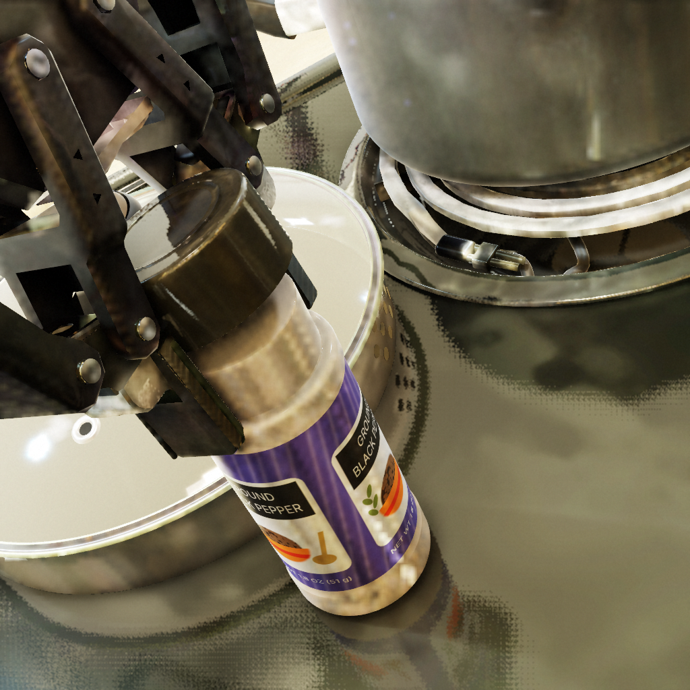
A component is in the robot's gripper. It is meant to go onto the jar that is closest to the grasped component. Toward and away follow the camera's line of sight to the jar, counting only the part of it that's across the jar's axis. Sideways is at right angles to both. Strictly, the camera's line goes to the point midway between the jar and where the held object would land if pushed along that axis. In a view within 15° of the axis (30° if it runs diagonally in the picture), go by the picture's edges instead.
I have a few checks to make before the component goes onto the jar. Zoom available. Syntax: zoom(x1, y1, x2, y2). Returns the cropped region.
zoom(60, 120, 350, 410)
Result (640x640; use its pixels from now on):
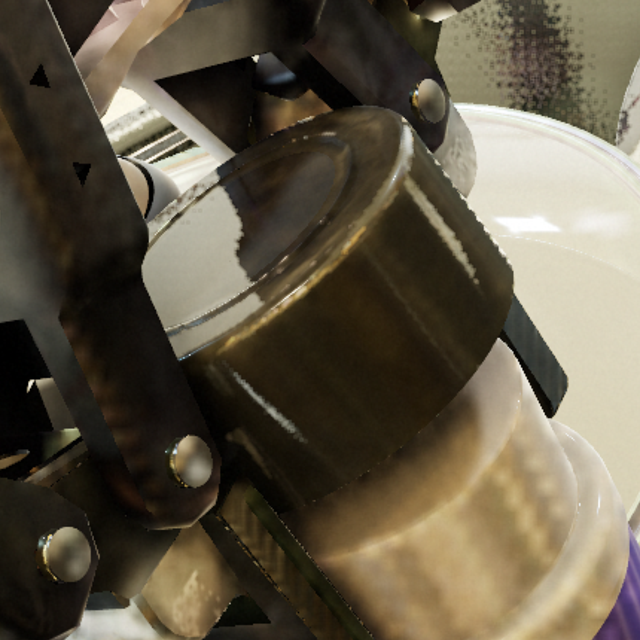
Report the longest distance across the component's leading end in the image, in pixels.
402
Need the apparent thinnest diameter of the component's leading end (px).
171
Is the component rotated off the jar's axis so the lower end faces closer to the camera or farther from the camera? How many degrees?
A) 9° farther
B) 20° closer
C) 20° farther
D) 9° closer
D
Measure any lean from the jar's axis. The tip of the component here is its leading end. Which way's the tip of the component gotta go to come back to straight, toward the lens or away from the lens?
Away
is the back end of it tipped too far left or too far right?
left
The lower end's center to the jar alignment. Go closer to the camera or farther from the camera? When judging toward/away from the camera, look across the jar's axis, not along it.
closer
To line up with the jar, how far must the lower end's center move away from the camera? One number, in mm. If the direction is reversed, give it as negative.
-2.0
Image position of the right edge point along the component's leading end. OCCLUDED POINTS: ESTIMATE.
(506, 255)
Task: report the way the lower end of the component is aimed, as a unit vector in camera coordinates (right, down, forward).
[0.50, 0.68, 0.54]
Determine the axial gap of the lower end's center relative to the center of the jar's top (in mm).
6.4
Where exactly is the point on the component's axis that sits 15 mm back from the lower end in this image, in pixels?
(265, 275)
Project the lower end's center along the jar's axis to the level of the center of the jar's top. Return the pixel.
(369, 416)
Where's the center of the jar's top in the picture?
(361, 432)
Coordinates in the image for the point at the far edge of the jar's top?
(314, 349)
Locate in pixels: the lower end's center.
(345, 375)
